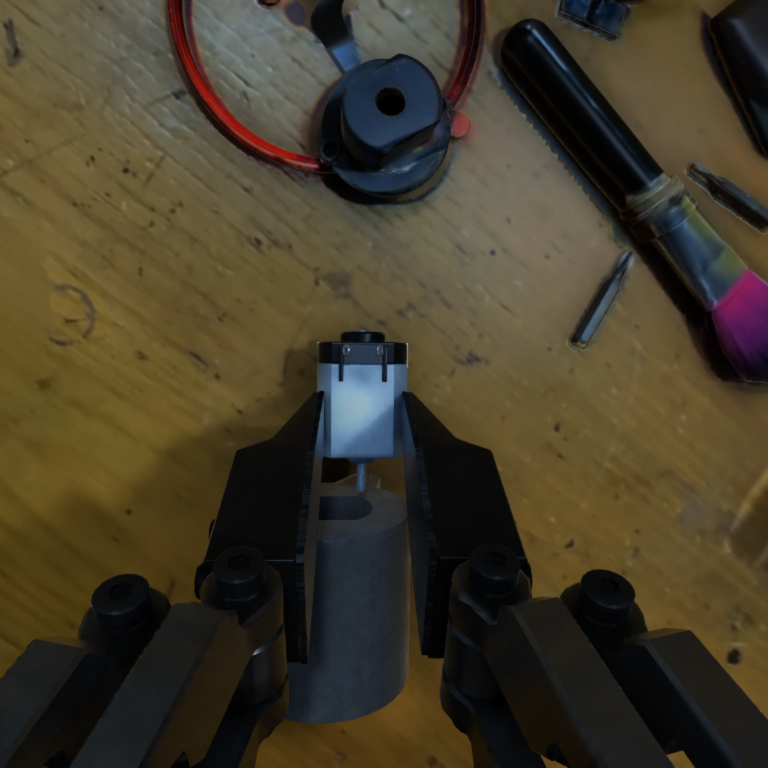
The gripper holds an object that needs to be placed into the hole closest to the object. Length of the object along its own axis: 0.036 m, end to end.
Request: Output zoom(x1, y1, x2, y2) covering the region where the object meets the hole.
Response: zoom(240, 300, 510, 570)
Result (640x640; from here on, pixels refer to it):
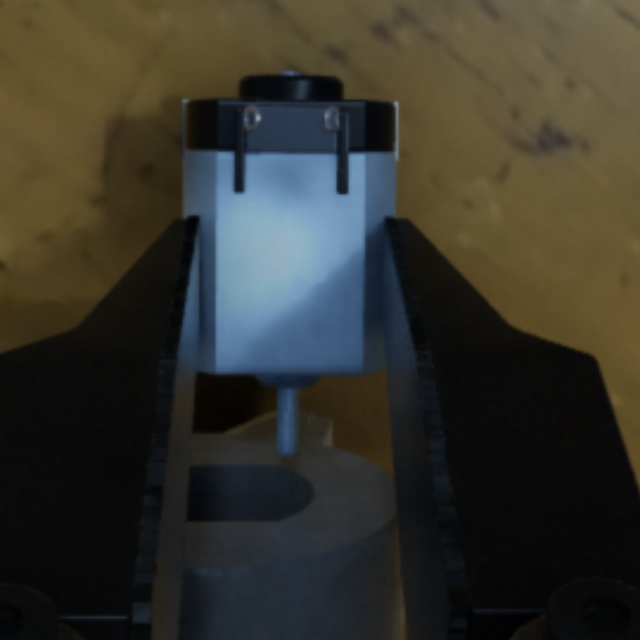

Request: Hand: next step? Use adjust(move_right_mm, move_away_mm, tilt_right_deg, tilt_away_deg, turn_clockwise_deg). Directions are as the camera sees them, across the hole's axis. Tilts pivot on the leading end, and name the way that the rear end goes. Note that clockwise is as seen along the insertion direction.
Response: adjust(-7.9, -2.0, 0, -7, 0)

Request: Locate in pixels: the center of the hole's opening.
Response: (203, 492)

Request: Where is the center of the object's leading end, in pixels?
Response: (287, 454)

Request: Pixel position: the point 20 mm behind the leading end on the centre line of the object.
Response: (289, 244)

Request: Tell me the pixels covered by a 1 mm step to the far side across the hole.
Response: 3.6

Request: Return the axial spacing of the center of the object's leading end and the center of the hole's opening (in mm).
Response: 3

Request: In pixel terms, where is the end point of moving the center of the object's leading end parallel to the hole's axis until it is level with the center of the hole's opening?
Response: (287, 484)
